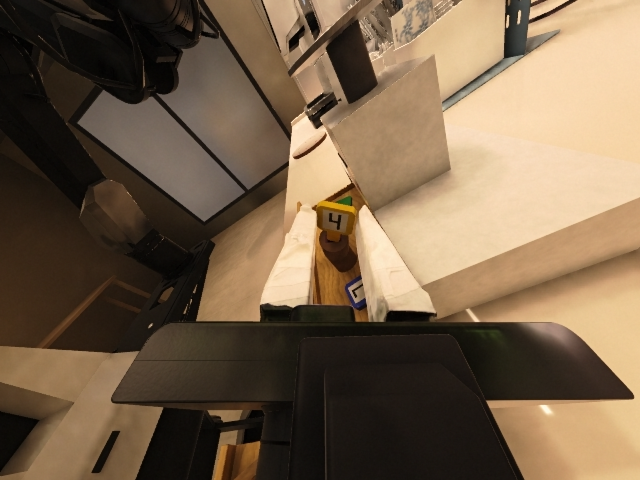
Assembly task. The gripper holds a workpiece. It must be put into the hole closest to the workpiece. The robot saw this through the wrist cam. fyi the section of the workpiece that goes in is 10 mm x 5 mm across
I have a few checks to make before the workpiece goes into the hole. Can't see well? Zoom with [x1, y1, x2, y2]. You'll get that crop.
[270, 180, 370, 280]
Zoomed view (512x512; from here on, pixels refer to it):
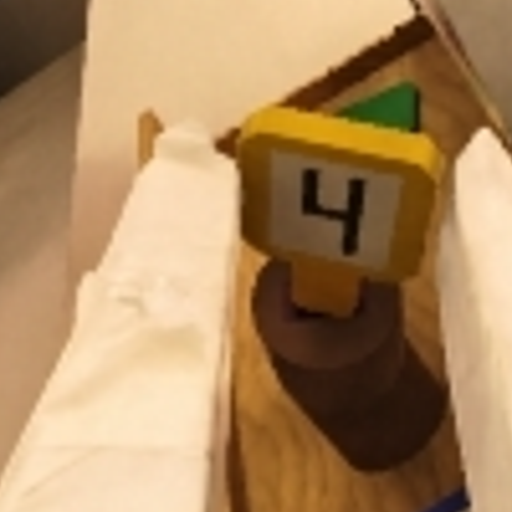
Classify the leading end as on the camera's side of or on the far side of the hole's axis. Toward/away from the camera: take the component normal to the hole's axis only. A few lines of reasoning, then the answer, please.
Leading end at (324, 305), hole at (325, 298)
Gap along the axis ≈ 2.2 mm
Pushed straight in, it lands at (325, 310)
Its miss has a component of 12.6 px towards the camera
Scale that way ≈ 5.74 px/mm
Offset = 12.6 / 5.74 = 2.2 mm
Answer: camera's side
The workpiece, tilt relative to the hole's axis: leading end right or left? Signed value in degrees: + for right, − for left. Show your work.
Leading end at (324, 305)
30 mm back along its center line: (337, 180)
If it were straight, that would be at (303, 217)
The difference has a component of 41.7 px right
At about 7.71 px/mm, that's 41.7 / 7.71 = 5.4 mm
Its rear end leans asin(5.4 / 30) = 10° that way, so its leading end points left
Answer: -10
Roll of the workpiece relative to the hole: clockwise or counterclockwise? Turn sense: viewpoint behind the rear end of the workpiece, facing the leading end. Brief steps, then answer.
Across its leading end, its midline runs from (296, 299) to (352, 312)
Matched to the hole, that would run from (295, 306) to (352, 305)
So it's rolled about 17° clockwise
Answer: clockwise
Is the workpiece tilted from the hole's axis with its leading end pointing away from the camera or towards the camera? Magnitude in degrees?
9 deg towards
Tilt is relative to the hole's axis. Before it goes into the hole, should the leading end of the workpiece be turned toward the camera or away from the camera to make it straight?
away
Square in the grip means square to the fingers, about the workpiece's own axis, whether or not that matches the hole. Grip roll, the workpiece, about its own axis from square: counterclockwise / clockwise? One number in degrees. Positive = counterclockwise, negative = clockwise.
-16
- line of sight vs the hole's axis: 23 deg
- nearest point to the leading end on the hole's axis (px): (323, 292)
